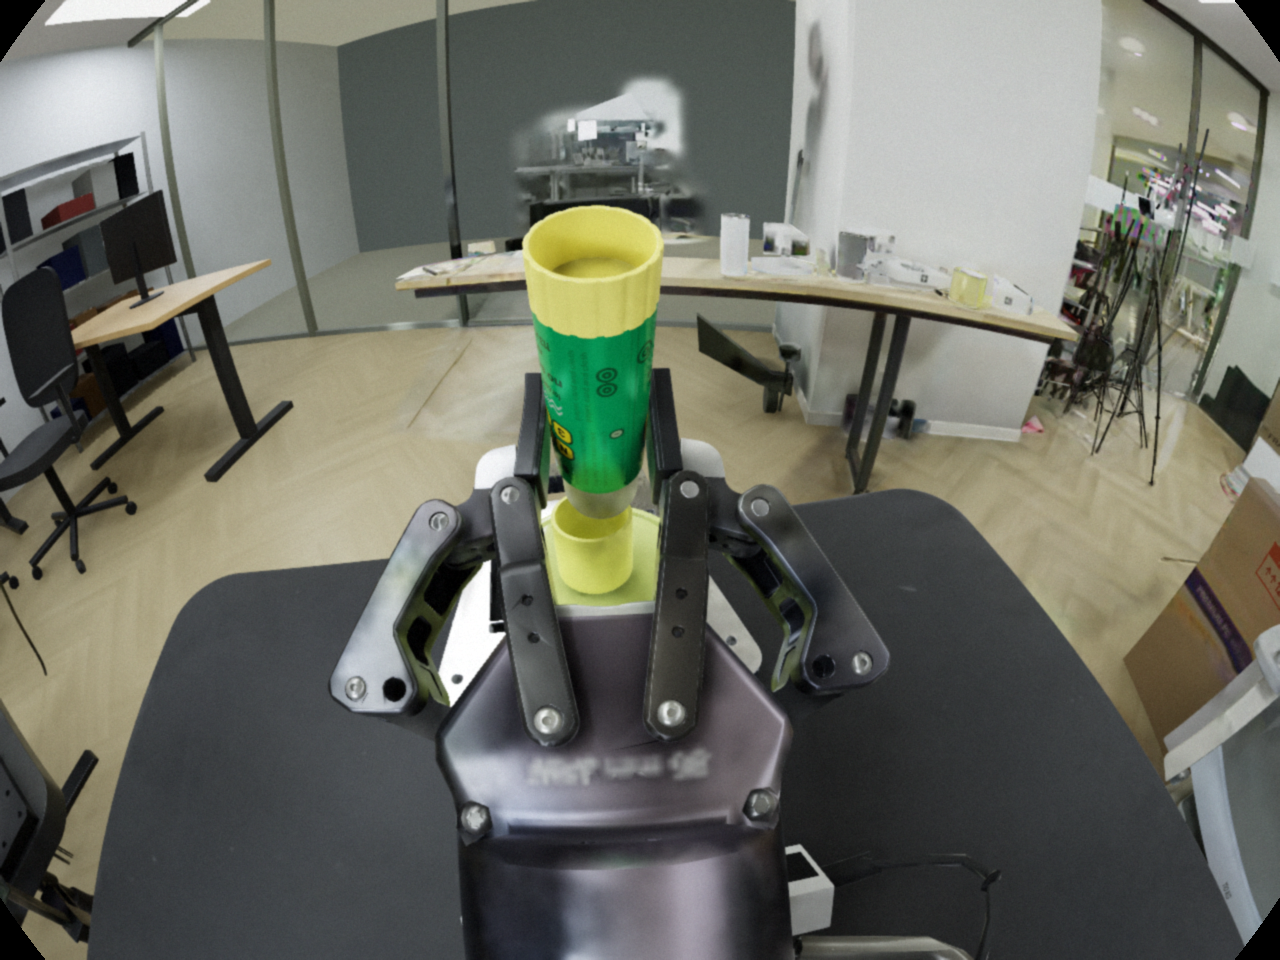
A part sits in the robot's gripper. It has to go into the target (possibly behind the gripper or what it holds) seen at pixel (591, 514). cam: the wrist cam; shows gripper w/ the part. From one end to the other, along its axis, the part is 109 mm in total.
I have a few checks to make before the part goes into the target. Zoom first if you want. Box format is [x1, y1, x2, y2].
[400, 230, 760, 590]
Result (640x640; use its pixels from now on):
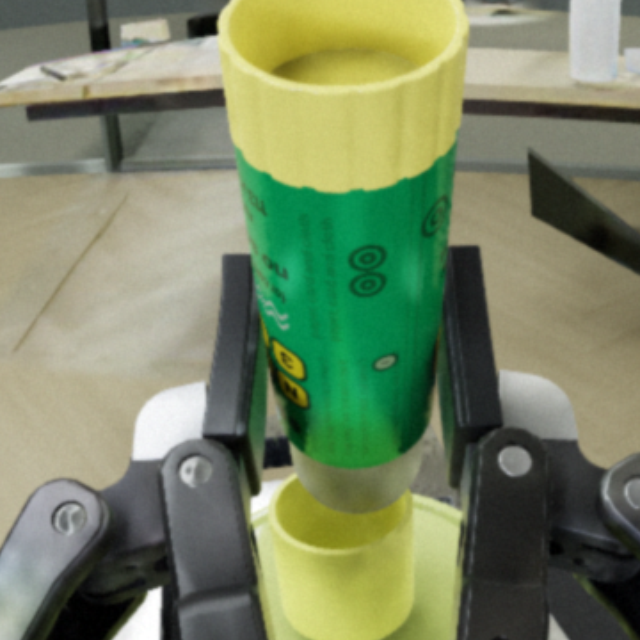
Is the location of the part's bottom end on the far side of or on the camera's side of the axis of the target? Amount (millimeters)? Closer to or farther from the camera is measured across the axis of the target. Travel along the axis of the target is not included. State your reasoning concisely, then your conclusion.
Leading end at (357, 463), target at (340, 505)
Gap along the axis ≈ 6.7 mm
Pushed straight in, it lands at (358, 487)
Its miss has a component of 16.4 px away from the camera
Scale that way ≈ 2.99 px/mm
Offset = 16.4 / 2.99 = 5.5 mm
Answer: Far side, 5.5 mm
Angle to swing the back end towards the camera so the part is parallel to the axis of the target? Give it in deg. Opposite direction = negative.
-23
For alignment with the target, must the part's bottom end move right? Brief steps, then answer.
Leading end at (357, 463), target at (340, 505)
Gap along the axis ≈ 6.7 mm
Pushed straight in, it lands at (358, 487)
Its miss has a component of 19.7 px right
Scale that way ≈ 4.68 px/mm
Offset = 19.7 / 4.68 = 4.2 mm
Answer: No
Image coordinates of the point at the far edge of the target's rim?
(338, 464)
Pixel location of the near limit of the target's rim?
(343, 549)
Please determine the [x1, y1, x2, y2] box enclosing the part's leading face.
[299, 413, 416, 515]
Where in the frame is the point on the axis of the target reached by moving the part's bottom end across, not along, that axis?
(338, 480)
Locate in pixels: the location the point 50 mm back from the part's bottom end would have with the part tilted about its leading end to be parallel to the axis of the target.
(346, 245)
